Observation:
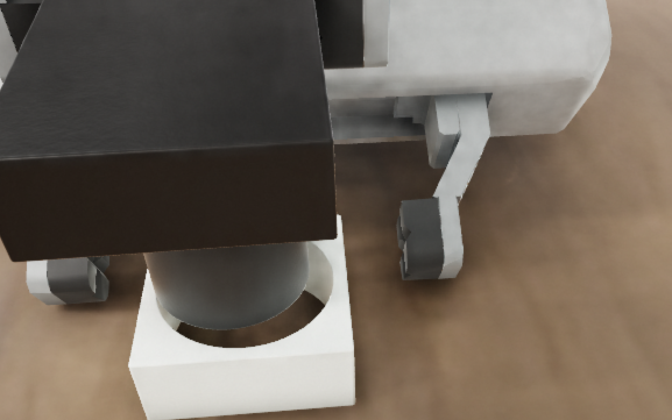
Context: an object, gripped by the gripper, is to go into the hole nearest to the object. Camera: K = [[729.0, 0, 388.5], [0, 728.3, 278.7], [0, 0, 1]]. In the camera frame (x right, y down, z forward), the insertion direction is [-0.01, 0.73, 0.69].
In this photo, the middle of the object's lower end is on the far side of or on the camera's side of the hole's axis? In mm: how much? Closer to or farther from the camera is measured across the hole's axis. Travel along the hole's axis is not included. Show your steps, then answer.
Leading end at [232, 273], hole at [246, 282]
Gap along the axis ≈ 1.4 mm
Pushed straight in, it lands at [233, 278]
Its miss has a component of 5.8 px away from the camera
Scale that way ≈ 2.86 px/mm
Offset = 5.8 / 2.86 = 2.0 mm
Answer: 2.0 mm to the far side
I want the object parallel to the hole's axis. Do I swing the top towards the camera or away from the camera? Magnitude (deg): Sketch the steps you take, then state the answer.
If it were straight, the object would be seen about 48° from end-on
It's seen about 47° from end-on
Its top leans 48 - 47 = 1° towards the camera, so its leading end points away from the camera
Answer: 1° away
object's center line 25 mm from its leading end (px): [217, 188]
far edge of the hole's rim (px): [236, 228]
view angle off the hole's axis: 47°
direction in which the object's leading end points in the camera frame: [-0.02, 0.71, 0.70]
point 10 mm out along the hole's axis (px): [240, 250]
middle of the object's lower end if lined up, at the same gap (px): [245, 277]
